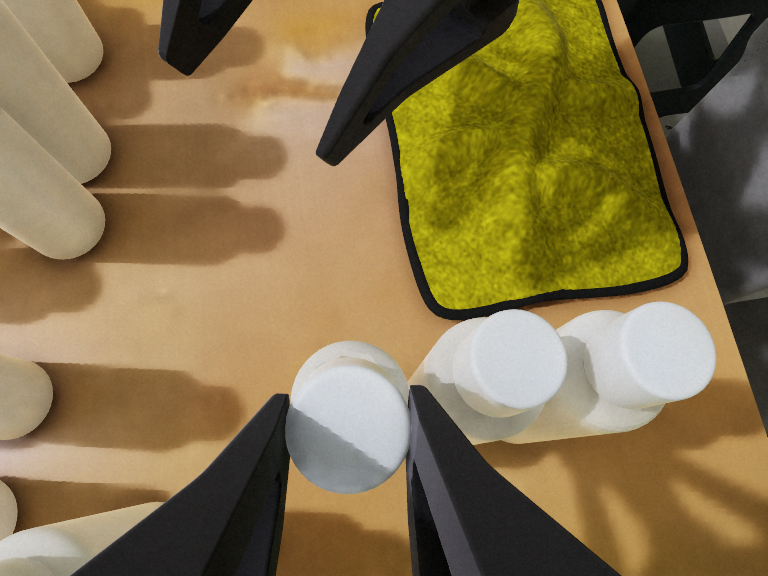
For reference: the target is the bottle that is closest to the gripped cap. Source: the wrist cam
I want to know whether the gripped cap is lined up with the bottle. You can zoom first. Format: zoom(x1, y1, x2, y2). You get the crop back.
zoom(230, 300, 470, 540)
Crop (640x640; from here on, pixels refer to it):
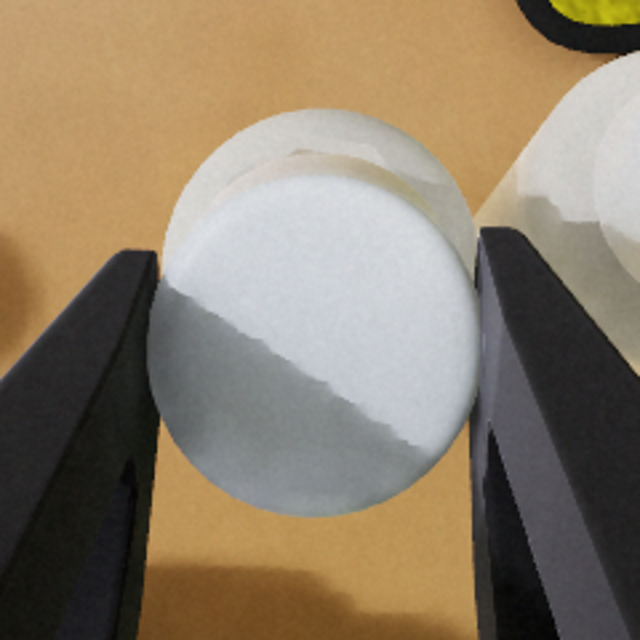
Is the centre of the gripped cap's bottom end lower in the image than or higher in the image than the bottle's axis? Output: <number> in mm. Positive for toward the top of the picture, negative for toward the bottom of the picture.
-6.2
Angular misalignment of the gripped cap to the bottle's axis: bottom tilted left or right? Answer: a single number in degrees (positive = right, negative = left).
-0.3
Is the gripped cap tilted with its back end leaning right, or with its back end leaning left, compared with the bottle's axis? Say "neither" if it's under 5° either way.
neither
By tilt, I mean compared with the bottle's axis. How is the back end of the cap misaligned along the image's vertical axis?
Tilted down
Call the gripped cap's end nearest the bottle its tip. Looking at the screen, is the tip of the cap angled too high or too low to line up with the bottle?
Too high
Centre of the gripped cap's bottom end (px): (319, 297)
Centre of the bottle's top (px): (318, 235)
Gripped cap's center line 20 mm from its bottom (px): (316, 340)
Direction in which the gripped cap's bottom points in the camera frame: [-0.05, 0.06, 1.00]
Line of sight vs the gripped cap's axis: 9.0°
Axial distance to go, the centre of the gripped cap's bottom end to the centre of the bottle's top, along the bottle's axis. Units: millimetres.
Unclear when looking along the axis: probably 3 to 18 mm. A side view would help.
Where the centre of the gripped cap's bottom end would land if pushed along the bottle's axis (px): (320, 303)
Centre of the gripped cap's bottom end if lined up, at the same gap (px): (317, 225)
